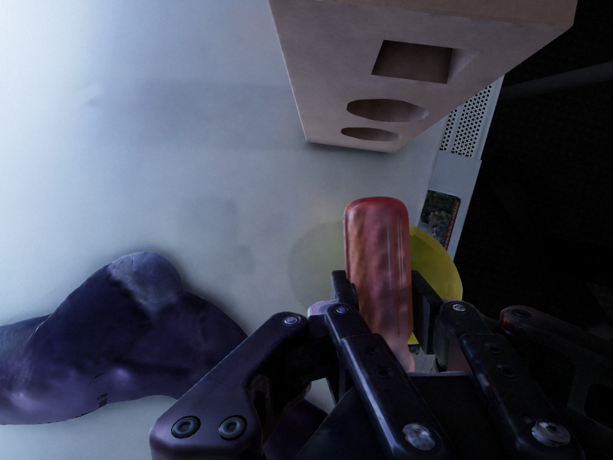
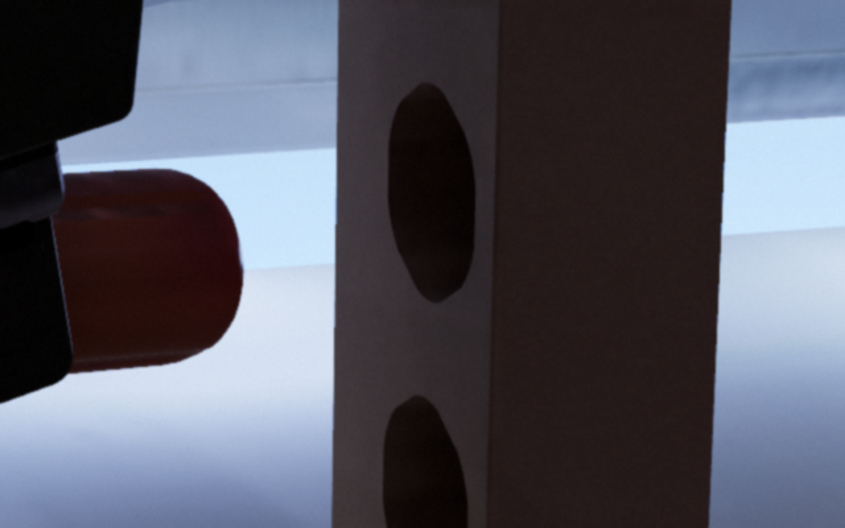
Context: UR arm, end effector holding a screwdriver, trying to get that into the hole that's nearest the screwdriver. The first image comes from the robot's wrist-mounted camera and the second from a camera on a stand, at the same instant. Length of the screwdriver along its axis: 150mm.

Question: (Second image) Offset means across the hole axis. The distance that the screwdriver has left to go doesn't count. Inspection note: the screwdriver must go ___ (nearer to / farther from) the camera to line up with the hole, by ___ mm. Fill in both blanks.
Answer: Nearer to, 0.7 mm
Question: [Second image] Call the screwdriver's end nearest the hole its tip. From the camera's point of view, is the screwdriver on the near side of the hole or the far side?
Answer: The far side.
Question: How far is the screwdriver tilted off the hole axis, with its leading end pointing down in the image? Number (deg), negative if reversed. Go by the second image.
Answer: 0.8
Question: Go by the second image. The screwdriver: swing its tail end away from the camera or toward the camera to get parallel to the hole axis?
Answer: Away
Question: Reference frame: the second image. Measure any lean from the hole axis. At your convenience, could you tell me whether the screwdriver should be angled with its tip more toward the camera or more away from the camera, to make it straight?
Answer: Toward
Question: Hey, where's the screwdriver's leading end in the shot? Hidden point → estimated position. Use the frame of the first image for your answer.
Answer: (373, 196)
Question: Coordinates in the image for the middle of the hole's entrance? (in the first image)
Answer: (386, 111)
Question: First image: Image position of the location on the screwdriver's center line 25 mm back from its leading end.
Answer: (376, 252)
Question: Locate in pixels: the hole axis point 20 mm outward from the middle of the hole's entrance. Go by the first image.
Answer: (378, 160)
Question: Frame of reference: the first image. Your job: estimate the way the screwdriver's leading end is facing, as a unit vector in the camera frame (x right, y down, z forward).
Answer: [-0.05, -1.00, -0.01]
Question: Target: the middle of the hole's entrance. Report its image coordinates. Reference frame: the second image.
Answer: (430, 193)
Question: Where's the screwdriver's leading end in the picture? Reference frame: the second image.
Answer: (217, 262)
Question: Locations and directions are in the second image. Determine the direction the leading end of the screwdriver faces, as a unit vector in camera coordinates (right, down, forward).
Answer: [0.82, -0.07, 0.57]
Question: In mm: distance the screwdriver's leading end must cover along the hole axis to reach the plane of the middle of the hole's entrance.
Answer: 35.2 mm
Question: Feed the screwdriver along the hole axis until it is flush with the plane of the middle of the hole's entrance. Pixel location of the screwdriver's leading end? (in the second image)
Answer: (432, 242)
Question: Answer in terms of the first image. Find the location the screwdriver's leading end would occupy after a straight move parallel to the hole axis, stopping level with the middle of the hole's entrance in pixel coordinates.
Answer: (386, 116)
